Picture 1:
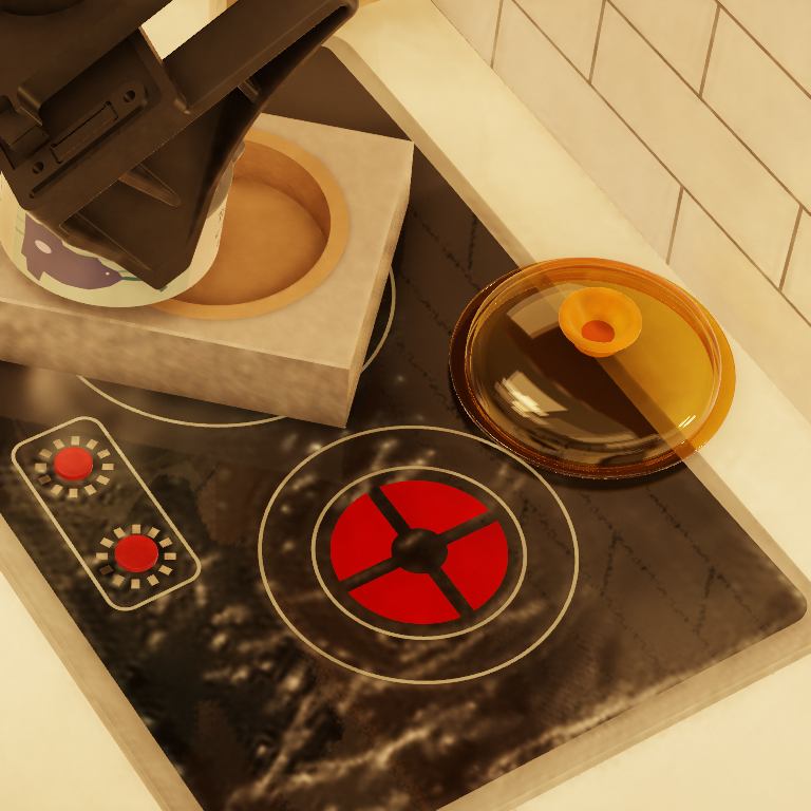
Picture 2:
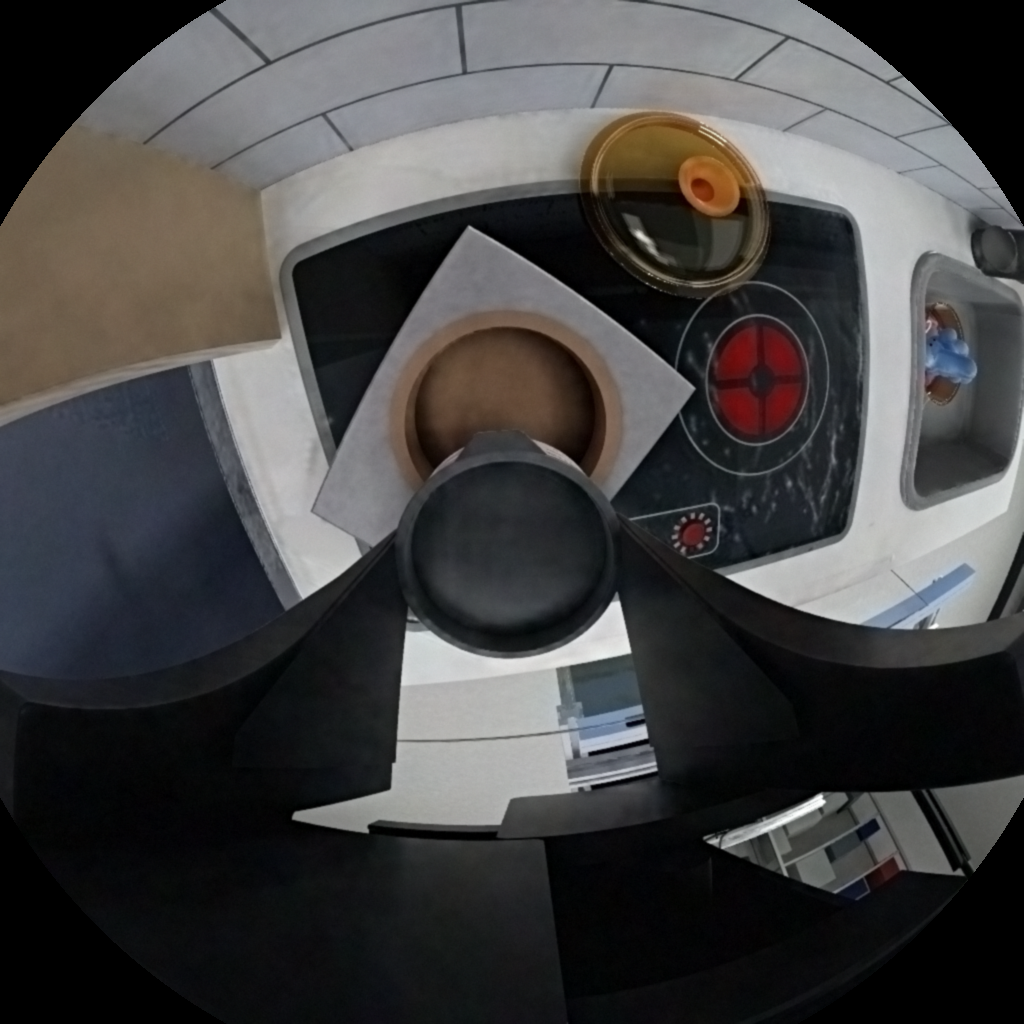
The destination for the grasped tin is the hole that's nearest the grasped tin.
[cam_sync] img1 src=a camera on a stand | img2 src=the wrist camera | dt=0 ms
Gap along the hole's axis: 8.6 mm
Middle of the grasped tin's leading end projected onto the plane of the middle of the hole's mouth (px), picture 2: [507, 519]
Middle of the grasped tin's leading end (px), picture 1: [108, 227]
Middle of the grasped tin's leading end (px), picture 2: [508, 530]
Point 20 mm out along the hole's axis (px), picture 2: [506, 445]
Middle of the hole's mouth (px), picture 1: [215, 218]
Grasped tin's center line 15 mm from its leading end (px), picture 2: [508, 548]
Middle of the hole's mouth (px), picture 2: [505, 429]
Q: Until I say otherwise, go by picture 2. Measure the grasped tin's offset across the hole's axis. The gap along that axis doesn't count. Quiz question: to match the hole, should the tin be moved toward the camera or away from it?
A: Toward it
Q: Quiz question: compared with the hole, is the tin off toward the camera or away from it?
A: Away from it
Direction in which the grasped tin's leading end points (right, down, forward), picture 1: [-0.17, 0.67, 0.73]
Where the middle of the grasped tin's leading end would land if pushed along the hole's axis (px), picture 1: [109, 247]
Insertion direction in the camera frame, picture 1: [-0.06, 0.63, 0.77]
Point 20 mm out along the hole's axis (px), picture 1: [216, 172]
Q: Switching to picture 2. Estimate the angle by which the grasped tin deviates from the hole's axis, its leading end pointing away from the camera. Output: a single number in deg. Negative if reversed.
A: 6.8
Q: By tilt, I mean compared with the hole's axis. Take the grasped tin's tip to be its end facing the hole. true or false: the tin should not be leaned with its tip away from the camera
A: true
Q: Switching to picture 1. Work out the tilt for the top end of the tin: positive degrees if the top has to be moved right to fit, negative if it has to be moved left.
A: -6.2°
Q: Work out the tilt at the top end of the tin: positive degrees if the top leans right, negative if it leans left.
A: +6.2°
